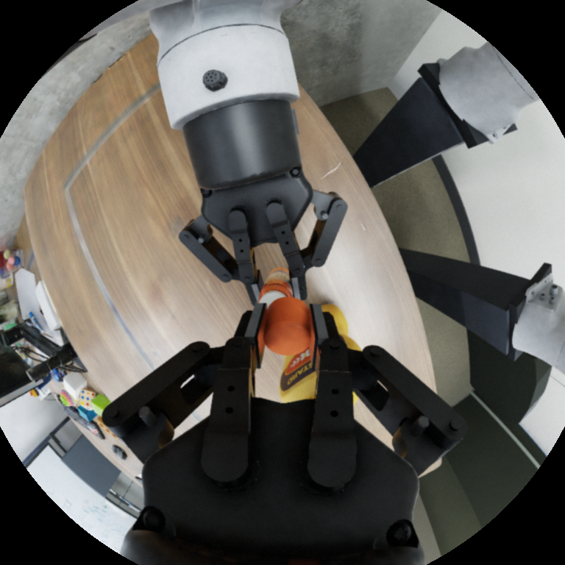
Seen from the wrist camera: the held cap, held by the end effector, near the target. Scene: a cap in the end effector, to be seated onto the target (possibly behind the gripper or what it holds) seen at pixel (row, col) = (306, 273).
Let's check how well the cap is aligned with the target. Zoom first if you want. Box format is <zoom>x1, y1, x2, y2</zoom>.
<zoom>250, 260, 350, 360</zoom>
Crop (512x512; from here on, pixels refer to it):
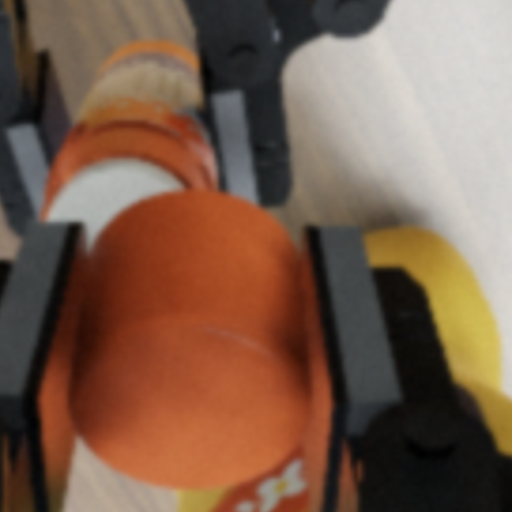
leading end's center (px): [194, 278]
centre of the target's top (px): [121, 238]
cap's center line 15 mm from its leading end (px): [191, 357]
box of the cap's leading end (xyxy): [86, 189, 301, 357]
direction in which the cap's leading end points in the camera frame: [0.04, -0.50, 0.87]
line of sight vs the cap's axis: 38°
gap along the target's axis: 20 mm
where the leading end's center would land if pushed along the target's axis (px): [197, 228]
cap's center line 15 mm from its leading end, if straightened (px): [191, 325]
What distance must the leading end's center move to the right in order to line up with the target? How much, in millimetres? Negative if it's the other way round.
-11
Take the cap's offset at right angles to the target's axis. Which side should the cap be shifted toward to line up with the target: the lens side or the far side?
the far side
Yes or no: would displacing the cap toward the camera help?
No
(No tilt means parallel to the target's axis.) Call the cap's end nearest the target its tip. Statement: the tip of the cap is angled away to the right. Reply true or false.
false
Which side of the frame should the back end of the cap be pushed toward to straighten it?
Left
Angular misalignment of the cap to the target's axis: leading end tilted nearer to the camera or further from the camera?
nearer
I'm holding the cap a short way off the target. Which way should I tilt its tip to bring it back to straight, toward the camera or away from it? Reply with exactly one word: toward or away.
away
